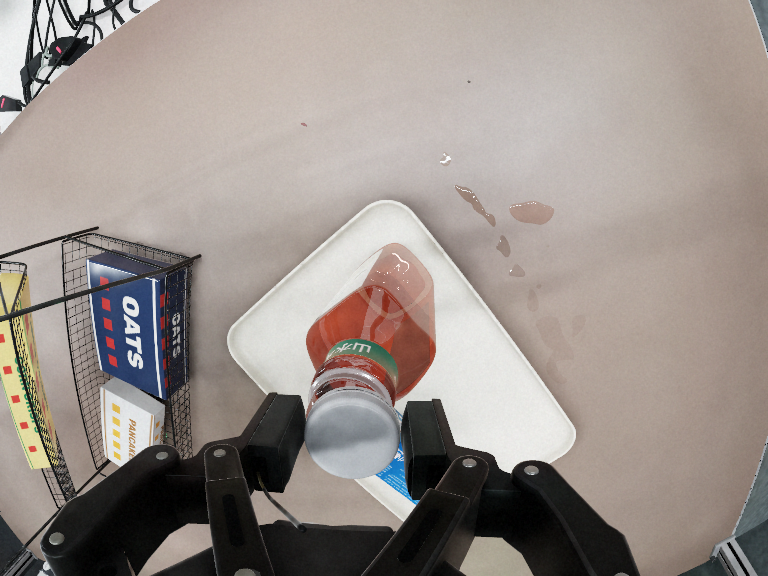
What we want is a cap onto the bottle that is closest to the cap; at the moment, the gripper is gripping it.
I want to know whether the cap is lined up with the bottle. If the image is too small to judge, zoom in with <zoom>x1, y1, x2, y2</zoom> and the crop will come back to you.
<zoom>290, 350, 480, 540</zoom>
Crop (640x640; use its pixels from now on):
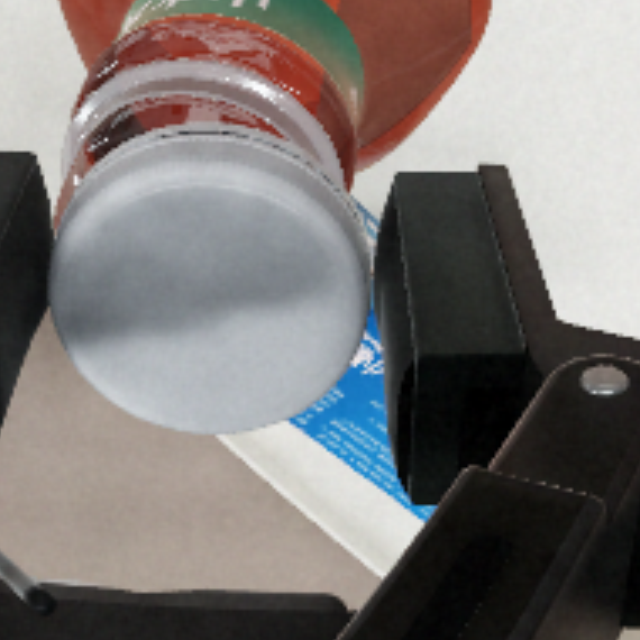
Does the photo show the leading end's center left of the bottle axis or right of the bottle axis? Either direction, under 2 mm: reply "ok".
Right
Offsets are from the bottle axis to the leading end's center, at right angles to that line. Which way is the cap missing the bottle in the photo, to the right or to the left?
It's missing it to the right.
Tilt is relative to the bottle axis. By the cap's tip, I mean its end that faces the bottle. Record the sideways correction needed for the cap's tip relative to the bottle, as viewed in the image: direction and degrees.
Right, 3°
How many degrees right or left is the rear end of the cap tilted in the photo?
3° right.
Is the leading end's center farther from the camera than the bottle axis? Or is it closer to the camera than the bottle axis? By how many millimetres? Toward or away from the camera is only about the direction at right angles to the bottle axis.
Closer, 3.4 mm
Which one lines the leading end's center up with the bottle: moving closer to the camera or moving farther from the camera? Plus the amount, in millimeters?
Farther, 3.4 mm
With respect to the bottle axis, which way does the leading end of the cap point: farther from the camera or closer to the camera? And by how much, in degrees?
Farther, 11 degrees
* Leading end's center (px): (213, 265)
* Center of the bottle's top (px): (181, 244)
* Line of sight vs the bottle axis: 38 degrees
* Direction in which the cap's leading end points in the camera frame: [0.00, -0.12, 0.99]
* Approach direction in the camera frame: [0.11, -0.27, 0.96]
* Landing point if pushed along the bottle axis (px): (222, 236)
